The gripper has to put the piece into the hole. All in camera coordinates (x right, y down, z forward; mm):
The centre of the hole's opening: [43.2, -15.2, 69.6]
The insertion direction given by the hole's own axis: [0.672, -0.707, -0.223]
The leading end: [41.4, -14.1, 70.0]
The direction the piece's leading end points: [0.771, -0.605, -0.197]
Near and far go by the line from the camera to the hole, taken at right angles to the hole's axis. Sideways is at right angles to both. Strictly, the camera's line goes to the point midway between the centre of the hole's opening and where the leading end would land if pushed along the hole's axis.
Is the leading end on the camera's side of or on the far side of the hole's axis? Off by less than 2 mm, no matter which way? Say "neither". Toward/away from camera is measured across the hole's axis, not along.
neither
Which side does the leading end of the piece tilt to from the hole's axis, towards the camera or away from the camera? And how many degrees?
Away, 3°
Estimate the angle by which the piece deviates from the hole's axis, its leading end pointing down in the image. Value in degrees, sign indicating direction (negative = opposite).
8
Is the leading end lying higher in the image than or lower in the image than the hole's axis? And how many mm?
Higher, 0.5 mm
